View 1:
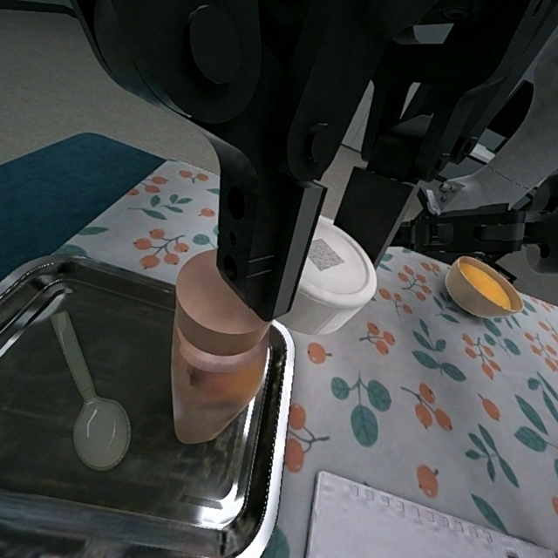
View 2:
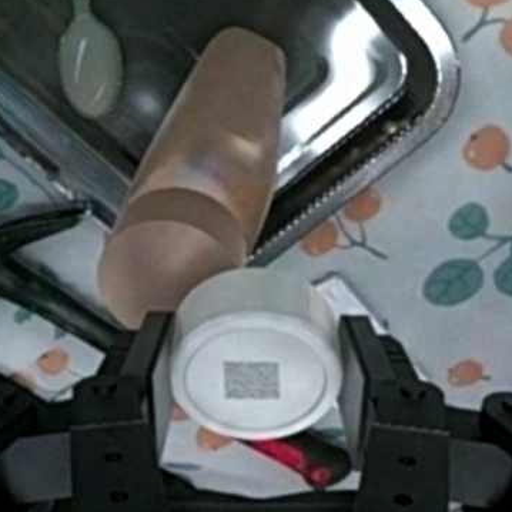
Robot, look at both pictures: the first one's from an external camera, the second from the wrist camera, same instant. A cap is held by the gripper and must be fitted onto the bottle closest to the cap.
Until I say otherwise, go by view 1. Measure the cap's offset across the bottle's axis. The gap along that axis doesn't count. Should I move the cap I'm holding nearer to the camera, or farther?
I should move it nearer.
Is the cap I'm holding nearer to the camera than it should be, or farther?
It's farther than it should be.
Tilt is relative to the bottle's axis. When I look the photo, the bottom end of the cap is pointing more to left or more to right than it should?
left
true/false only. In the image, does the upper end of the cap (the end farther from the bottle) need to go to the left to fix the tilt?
true
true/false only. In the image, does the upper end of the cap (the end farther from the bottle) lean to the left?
false
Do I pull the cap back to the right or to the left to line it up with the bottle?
left
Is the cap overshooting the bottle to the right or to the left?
right
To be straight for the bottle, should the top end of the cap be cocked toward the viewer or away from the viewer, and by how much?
Toward the viewer, 2°
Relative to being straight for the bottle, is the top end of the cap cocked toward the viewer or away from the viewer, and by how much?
Away from the viewer, 2°
